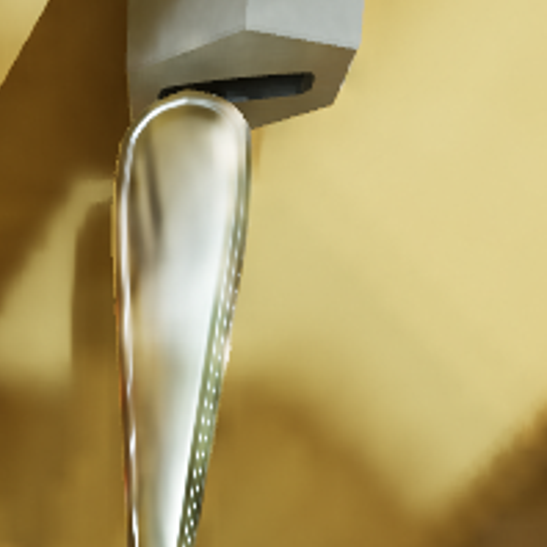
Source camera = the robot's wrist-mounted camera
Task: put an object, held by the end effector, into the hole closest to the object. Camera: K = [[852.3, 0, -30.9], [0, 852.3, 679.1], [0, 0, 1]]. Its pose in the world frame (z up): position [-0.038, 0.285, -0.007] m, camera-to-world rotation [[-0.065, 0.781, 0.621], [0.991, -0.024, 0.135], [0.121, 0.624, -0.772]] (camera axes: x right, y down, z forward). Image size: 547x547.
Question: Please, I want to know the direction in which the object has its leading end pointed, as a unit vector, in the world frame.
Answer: [-0.90, 0.00, -0.44]
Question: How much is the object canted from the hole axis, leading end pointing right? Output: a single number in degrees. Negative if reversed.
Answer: 1
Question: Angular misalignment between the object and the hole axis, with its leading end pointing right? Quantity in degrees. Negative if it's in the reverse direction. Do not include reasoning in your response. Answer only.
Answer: 1
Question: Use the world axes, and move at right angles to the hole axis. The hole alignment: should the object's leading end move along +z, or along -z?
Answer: -z
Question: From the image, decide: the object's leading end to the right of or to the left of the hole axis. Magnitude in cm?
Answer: 0.78 cm left
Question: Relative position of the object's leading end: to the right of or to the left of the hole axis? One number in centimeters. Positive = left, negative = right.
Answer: 0.78
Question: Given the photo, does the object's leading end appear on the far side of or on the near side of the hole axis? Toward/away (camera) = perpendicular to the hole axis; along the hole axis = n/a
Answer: near side
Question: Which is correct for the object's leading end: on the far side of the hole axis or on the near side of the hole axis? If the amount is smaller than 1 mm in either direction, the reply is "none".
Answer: near side
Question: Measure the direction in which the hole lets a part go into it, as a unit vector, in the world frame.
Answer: [-0.89, -0.01, -0.45]
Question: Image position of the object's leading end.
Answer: (187, 97)
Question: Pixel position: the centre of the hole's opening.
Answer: (234, 90)
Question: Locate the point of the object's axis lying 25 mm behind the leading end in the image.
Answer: (177, 259)
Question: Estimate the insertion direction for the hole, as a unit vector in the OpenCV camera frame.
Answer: [-0.01, -0.98, -0.21]
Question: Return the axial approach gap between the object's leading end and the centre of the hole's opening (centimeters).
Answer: 0.32
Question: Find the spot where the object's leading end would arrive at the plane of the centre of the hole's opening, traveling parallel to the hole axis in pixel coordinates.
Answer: (188, 76)
